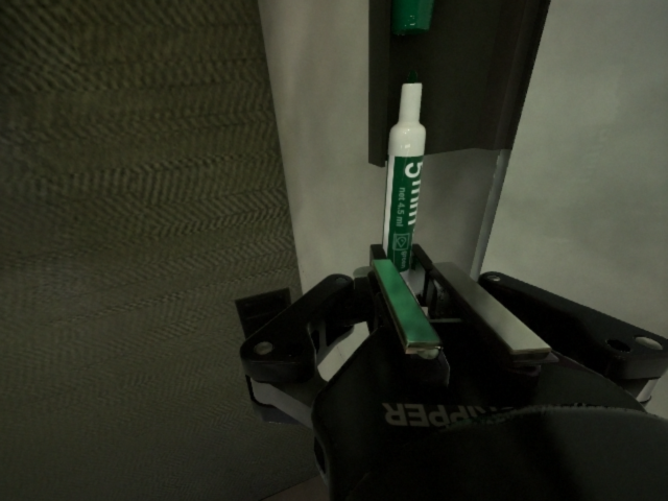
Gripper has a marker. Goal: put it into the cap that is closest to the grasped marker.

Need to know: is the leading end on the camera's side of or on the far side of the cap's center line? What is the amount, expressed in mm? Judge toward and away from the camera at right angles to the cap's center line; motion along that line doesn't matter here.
Unclear from this view: somewhere between 9 mm to the camera's side and 2 mm to the far side. A closer look or another angle would help.
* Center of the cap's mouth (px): (410, 31)
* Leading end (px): (413, 70)
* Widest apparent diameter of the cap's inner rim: 33 px
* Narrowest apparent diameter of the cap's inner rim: 5 px
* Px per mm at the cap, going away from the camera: 0.4
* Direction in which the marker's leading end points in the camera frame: [-0.03, -0.88, -0.48]
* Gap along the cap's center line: 14 mm
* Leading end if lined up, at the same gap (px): (406, 70)
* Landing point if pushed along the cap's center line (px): (417, 30)
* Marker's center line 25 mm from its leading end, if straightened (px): (407, 131)
